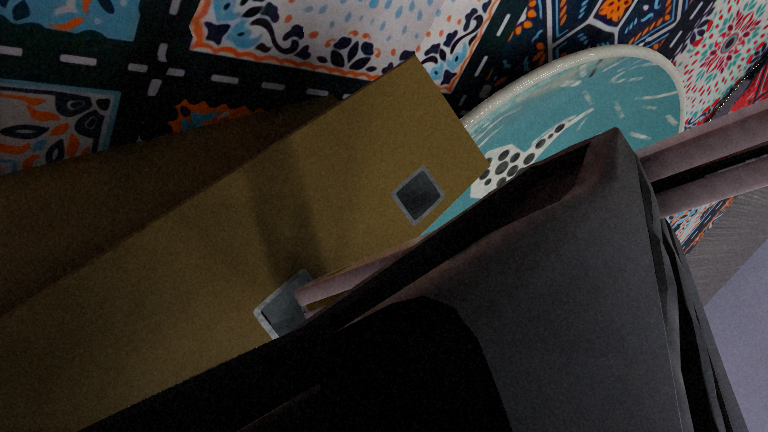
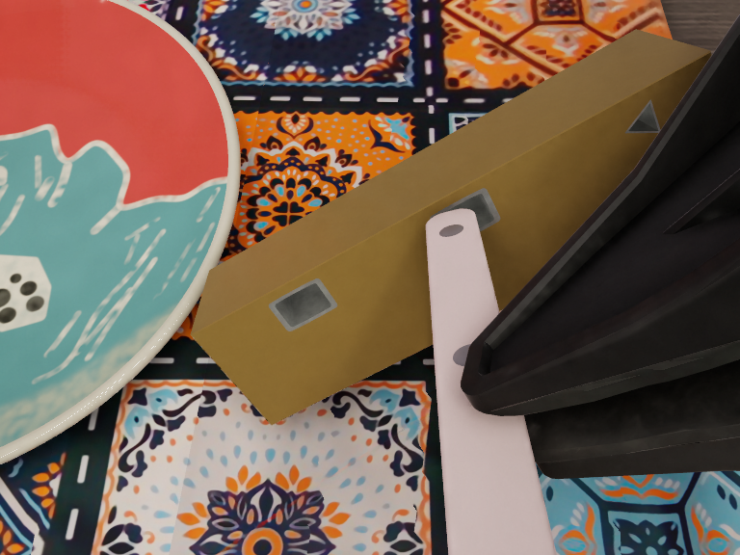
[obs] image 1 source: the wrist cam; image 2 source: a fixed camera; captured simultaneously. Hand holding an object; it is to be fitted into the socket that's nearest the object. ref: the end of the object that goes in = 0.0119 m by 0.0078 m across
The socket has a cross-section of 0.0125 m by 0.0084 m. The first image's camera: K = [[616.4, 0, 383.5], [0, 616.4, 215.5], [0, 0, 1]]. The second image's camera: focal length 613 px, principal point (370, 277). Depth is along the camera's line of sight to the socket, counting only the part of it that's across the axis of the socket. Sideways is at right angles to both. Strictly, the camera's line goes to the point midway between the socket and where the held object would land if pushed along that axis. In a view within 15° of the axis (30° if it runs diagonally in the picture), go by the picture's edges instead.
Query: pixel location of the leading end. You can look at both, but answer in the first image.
(312, 301)
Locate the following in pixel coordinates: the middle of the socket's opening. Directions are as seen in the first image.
(293, 308)
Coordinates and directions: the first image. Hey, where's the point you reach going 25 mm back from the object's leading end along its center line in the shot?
(398, 271)
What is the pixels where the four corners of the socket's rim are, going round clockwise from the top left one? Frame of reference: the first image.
(259, 310), (301, 273), (325, 306), (285, 344)
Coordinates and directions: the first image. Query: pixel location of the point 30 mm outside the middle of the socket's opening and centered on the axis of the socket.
(378, 276)
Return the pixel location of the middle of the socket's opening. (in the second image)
(465, 218)
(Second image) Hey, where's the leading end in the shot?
(452, 224)
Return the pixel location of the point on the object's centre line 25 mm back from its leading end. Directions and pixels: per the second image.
(460, 275)
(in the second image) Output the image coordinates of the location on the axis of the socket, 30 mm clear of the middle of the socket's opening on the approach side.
(498, 279)
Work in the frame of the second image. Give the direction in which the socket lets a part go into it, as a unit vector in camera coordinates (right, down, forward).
[-0.09, -0.49, 0.87]
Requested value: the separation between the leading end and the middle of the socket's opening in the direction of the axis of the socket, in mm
1.8
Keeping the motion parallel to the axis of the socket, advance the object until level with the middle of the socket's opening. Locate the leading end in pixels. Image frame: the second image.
(450, 221)
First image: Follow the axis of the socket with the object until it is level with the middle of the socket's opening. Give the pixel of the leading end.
(308, 303)
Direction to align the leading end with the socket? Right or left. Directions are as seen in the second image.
Right
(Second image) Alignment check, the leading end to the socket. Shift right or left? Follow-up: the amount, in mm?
3.4 mm right
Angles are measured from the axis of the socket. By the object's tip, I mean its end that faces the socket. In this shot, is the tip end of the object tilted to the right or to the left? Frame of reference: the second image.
It's tilted to the right.
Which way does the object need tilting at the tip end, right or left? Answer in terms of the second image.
Left
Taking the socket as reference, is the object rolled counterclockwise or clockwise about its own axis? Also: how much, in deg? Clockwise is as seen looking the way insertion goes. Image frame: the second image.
12° clockwise
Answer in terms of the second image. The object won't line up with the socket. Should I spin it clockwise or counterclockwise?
Spin it 12° counterclockwise.
